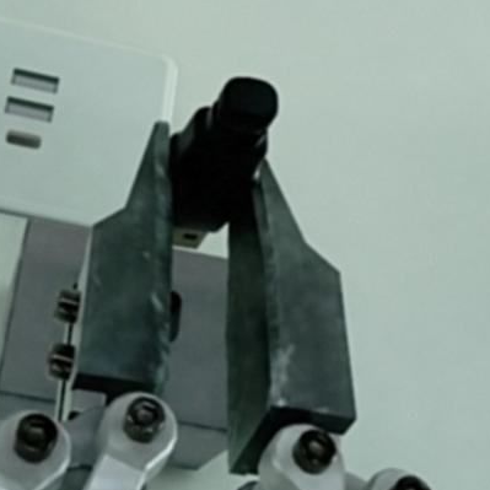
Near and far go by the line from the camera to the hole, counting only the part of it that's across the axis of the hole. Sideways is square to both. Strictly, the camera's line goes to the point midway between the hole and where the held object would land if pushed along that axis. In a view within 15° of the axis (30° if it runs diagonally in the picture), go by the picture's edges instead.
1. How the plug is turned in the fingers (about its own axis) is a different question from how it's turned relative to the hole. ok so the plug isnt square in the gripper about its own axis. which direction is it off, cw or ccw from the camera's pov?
ccw

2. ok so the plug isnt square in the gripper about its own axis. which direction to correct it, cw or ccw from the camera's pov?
cw

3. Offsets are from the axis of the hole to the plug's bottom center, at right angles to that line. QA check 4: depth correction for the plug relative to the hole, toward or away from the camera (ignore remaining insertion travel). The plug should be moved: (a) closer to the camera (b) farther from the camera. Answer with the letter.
a

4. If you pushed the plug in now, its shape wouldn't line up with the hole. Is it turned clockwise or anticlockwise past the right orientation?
It's turned anticlockwise past it.
